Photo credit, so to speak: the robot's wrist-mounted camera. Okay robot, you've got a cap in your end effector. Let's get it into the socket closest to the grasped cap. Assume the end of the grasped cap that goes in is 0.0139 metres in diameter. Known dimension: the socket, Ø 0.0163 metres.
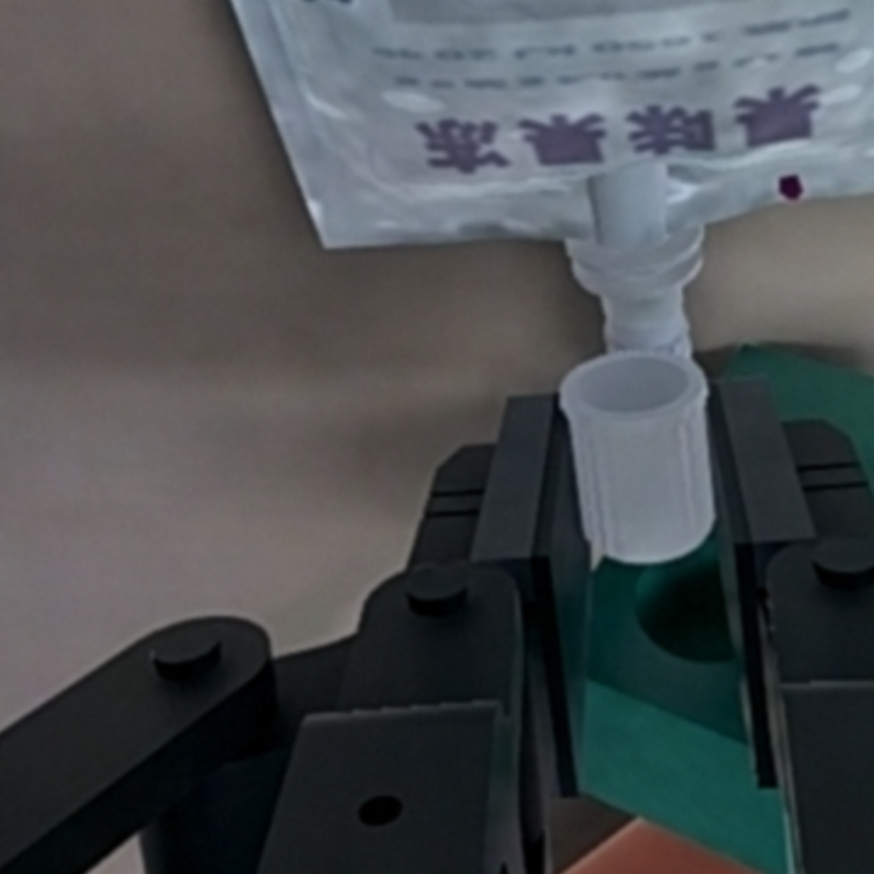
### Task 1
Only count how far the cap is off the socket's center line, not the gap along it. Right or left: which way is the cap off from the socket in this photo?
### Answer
It's off to the left.

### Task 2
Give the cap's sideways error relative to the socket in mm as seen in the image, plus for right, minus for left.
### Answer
-5.5 mm

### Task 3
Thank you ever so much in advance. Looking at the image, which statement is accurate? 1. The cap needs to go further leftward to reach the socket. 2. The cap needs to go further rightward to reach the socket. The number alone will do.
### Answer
2

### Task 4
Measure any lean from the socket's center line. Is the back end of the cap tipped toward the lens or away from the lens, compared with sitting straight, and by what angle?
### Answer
Away from the lens, 13.1°
